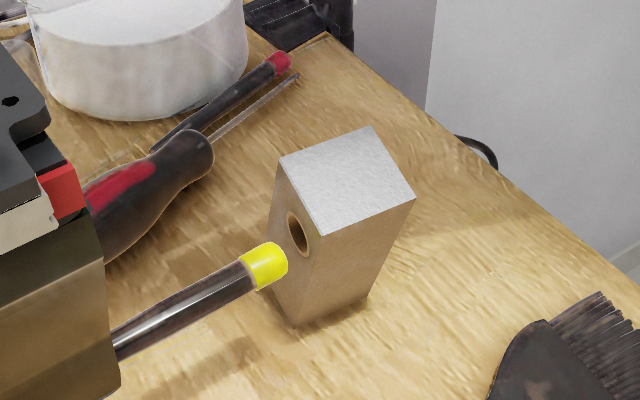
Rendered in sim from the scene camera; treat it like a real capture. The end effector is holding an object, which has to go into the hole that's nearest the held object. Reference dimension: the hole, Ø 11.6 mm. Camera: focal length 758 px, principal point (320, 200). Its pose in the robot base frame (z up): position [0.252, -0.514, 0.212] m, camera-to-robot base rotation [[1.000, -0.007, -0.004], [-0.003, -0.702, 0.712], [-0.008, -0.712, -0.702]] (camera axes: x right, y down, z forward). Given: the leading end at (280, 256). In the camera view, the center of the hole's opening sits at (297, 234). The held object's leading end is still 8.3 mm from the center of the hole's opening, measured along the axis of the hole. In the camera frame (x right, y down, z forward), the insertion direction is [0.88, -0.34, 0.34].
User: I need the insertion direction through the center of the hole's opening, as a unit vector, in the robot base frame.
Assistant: [0.88, 0.48, 0.00]
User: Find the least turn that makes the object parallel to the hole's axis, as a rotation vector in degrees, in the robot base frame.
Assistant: [0, 0, -7]
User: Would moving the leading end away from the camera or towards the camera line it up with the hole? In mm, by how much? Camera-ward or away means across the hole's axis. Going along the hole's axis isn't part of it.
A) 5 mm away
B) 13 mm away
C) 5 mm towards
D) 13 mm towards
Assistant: A
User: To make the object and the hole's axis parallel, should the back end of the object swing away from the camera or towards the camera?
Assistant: Away
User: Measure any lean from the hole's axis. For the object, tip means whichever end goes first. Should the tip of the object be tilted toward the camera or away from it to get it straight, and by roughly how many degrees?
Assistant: Toward the camera, 5°
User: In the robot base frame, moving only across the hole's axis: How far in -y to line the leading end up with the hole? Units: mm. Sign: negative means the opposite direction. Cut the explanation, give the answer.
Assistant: -5
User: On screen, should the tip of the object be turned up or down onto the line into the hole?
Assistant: down
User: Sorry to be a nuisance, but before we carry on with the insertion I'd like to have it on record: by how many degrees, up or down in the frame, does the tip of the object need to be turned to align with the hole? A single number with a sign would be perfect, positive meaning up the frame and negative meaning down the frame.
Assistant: -6°
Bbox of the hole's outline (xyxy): [288, 215, 307, 253]
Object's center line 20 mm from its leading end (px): (217, 290)
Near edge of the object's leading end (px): (286, 253)
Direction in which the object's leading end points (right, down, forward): [0.81, -0.42, 0.41]
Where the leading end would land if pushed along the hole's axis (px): (307, 244)
